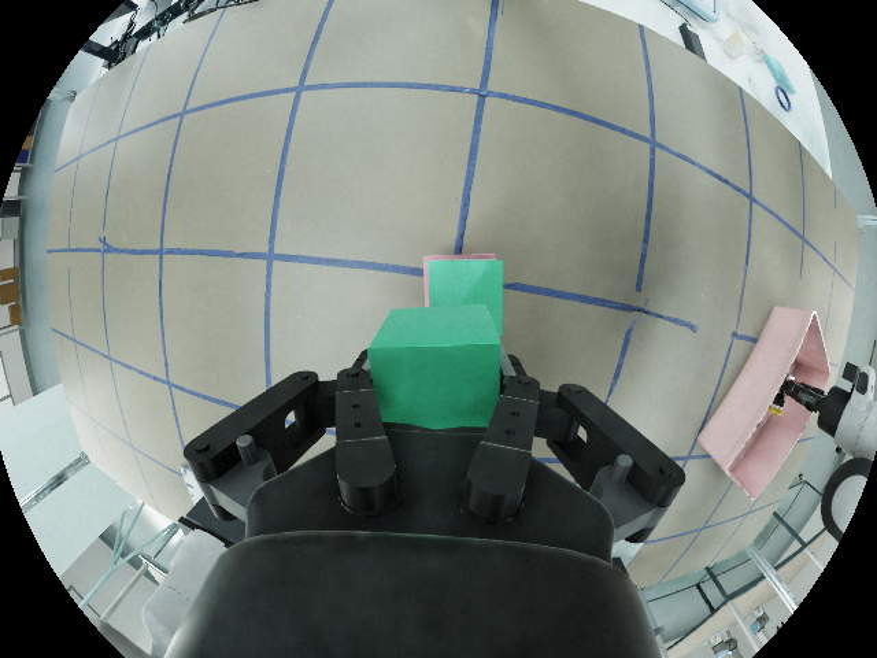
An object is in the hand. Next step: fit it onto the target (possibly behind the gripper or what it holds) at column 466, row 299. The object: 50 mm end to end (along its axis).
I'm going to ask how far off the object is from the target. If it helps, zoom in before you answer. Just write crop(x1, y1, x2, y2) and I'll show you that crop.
crop(340, 180, 590, 430)
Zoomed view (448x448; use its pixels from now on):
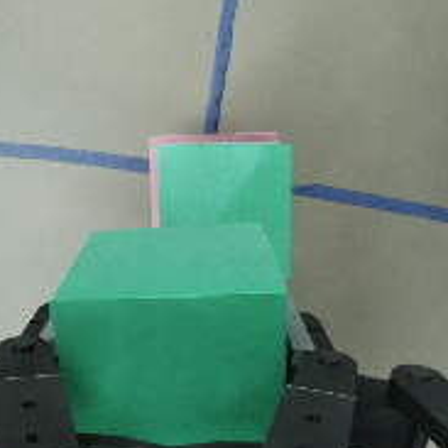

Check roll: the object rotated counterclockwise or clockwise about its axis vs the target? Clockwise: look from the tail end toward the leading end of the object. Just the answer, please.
counterclockwise

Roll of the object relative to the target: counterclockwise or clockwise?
counterclockwise

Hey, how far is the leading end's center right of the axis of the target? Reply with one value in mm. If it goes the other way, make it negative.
-15.4

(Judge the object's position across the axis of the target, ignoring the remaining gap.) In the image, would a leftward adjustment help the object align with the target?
No

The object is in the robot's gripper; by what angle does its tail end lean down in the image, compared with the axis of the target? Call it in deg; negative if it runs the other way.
+7

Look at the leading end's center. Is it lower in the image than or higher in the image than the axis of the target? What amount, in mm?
21.1 mm lower

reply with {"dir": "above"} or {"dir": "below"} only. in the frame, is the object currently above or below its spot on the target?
{"dir": "below"}

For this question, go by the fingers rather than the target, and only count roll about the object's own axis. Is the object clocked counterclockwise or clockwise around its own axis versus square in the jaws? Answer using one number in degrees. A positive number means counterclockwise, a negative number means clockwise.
+6
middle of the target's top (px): (226, 214)
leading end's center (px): (179, 301)
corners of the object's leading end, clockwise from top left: (89, 230), (260, 221), (261, 366), (107, 372)
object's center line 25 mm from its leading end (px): (177, 341)
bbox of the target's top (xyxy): [156, 143, 292, 283]
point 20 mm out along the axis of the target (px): (229, 222)
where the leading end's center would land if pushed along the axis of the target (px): (182, 271)
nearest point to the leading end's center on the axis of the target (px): (233, 232)
